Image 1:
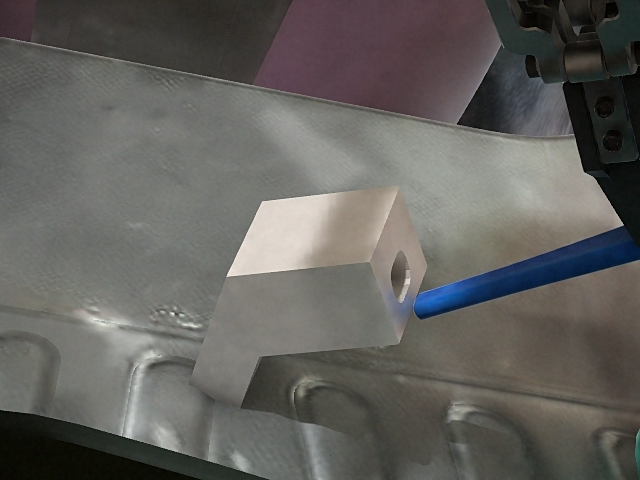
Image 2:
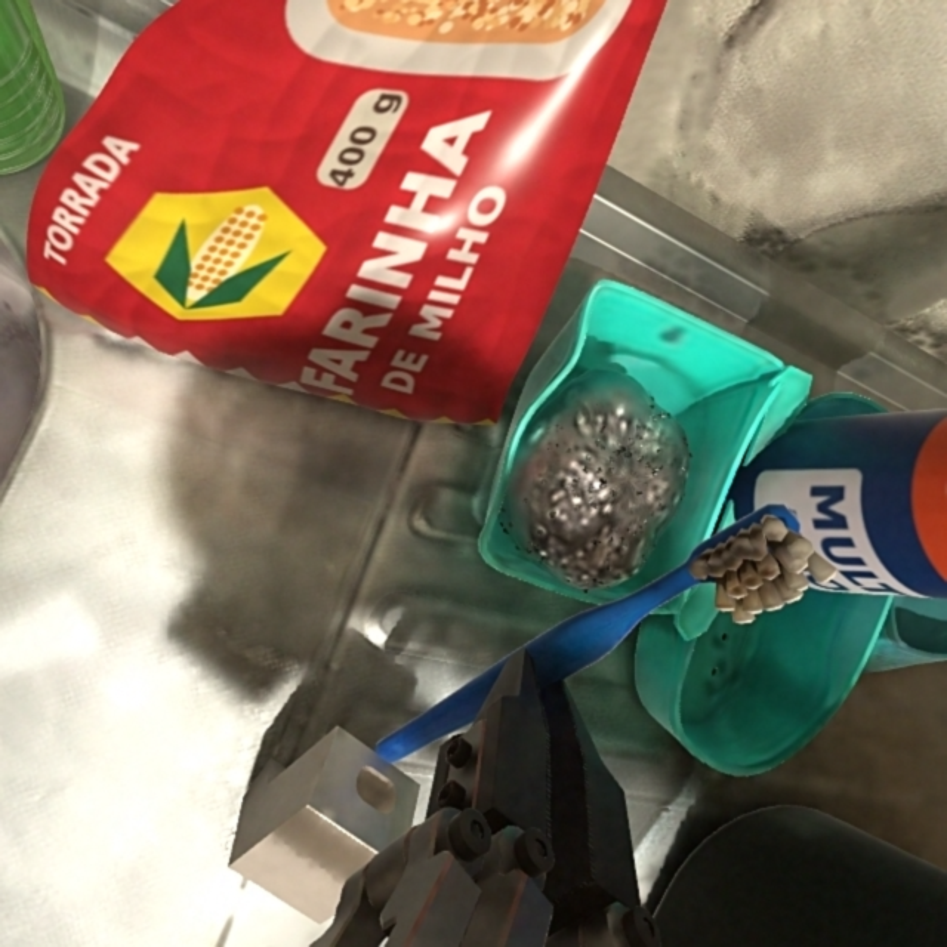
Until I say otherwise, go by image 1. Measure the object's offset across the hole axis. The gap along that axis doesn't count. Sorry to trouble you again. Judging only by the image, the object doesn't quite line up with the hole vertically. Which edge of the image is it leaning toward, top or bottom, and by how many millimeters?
Bottom, 9.4 mm
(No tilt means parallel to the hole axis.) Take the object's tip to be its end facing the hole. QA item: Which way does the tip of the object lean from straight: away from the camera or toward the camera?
The tip leans 6° away from the camera.
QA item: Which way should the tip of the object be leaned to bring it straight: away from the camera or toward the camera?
The tip should be leaned 6° toward the camera.
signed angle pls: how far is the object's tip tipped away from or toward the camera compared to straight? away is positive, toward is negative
+6°
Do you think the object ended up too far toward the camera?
No
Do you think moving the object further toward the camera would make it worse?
No
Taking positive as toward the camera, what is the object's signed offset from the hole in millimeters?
-8.5 mm
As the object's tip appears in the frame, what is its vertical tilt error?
Tip tilted down
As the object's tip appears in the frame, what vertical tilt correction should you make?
Tip tilted up
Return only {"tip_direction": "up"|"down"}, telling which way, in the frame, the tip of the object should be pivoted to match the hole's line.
{"tip_direction": "up"}
